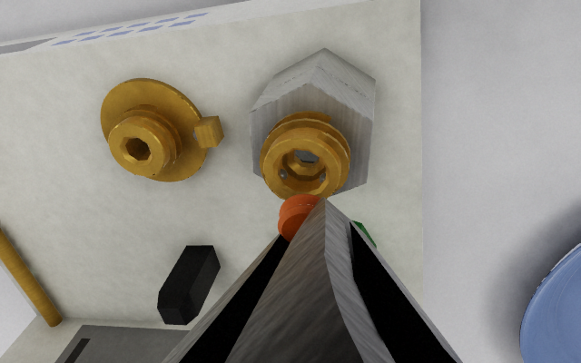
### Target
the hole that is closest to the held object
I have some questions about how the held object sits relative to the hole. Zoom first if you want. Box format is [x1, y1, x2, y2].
[270, 120, 400, 250]
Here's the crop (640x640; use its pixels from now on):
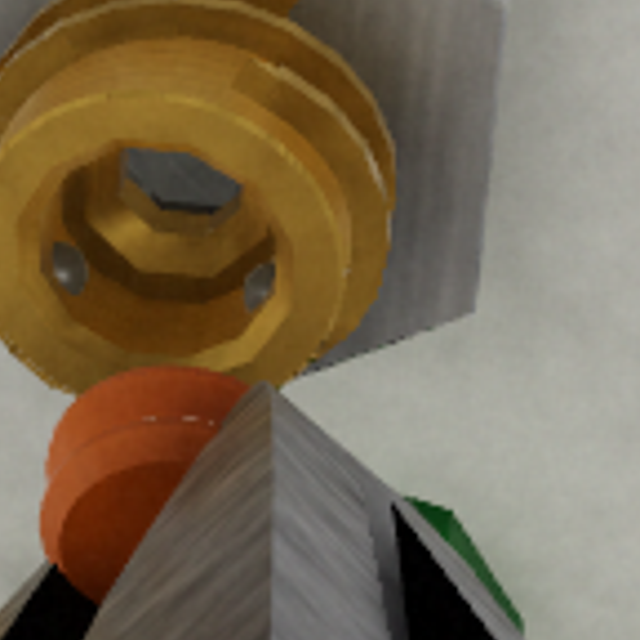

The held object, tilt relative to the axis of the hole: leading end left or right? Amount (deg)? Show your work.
Leading end at (174, 451)
10 mm back along its center line: (168, 596)
If it were straight, that would be at (137, 591)
The difference has a component of 31.7 px right
At about 23.06 px/mm, that's 31.7 / 23.06 = 1.4 mm
Its back end leans asin(1.4 / 10) = 8° that way, so its leading end points left
Answer: Left, 8°

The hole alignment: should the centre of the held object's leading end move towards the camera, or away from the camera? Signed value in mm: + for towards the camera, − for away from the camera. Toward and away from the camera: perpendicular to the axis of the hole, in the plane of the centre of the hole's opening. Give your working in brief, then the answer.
Leading end at (174, 451), hole at (152, 265)
Gap along the axis ≈ 12.4 mm
Pushed straight in, it lands at (212, 308)
Its miss has a component of 24.0 px away from the camera
Scale that way ≈ 15.91 px/mm
Offset = 24.0 / 15.91 = 1.5 mm
Answer: 1.5
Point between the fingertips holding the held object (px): (197, 528)
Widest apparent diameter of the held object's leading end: 252 px
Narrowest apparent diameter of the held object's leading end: 198 px
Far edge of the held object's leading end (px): (145, 544)
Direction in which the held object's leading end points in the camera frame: [0.05, -0.56, 0.82]
